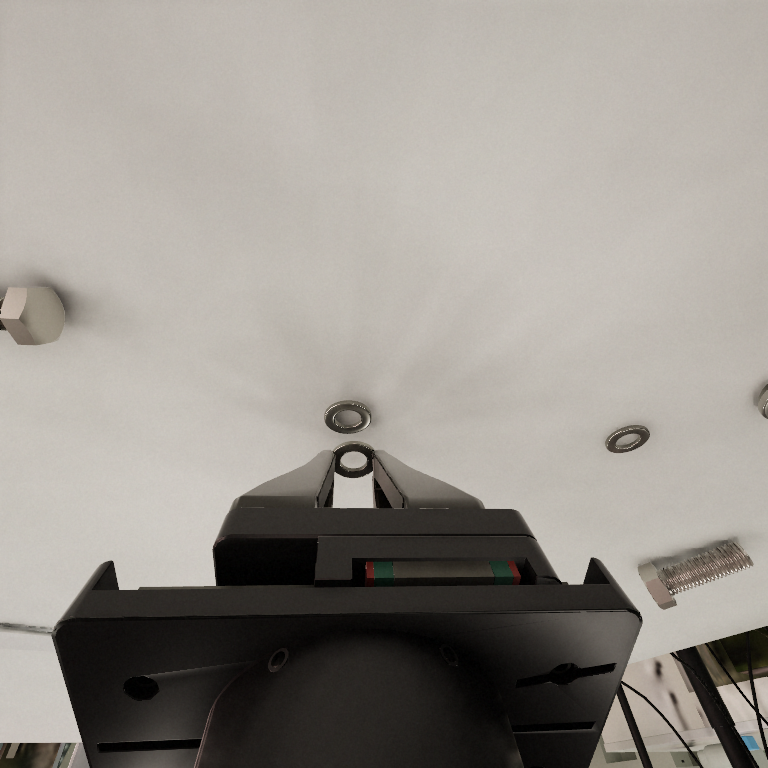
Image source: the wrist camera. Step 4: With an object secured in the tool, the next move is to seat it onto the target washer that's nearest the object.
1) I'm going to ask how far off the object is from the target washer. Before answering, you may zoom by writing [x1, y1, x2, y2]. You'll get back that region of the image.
[280, 380, 390, 490]
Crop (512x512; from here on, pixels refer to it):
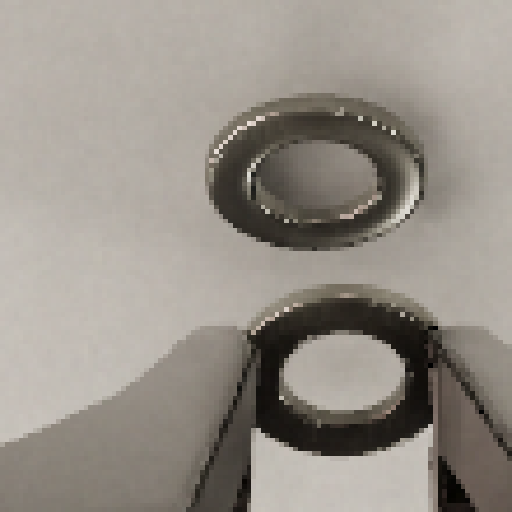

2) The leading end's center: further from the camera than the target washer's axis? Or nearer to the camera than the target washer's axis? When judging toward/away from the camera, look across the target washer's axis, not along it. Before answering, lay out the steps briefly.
Leading end at [343, 365], target washer at [316, 184]
Gap along the axis ≈ 11.5 mm
Pushed straight on, it lands at [341, 262]
Its miss has a component of 77.6 px further from the camera
Scale that way ≈ 7.05 px/mm
Offset = 77.6 / 7.05 = 11.0 mm
Answer: Further

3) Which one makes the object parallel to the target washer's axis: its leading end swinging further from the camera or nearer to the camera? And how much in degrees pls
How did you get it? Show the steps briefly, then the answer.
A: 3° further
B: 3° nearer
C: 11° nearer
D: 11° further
If it were straight, the object would be seen about 55° from end-on
It's seen about 44° from end-on
Its back end leans 55 - 44 = 11° nearer to the camera, so its leading end points further from the camera
Answer: C
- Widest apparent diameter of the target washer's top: 223 px
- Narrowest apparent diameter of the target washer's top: 144 px
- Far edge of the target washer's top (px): [318, 254]
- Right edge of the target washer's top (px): [428, 182]
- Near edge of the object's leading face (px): [343, 281]
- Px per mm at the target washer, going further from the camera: 7.4
